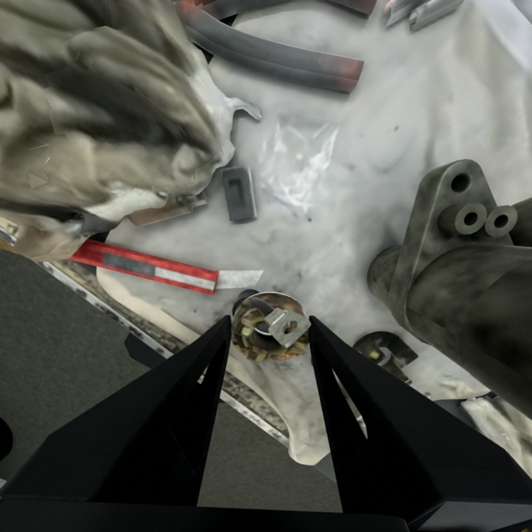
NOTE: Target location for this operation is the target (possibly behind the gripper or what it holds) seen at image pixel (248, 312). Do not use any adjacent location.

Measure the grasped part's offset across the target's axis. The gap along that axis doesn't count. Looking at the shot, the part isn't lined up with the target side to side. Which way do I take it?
Left
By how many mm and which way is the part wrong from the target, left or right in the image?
17.4 mm right
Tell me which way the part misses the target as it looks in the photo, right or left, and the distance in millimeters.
Right, 17.4 millimeters
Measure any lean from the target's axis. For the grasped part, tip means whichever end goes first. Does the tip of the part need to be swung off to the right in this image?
Yes.
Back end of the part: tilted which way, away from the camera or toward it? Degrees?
Away from the camera, 13°
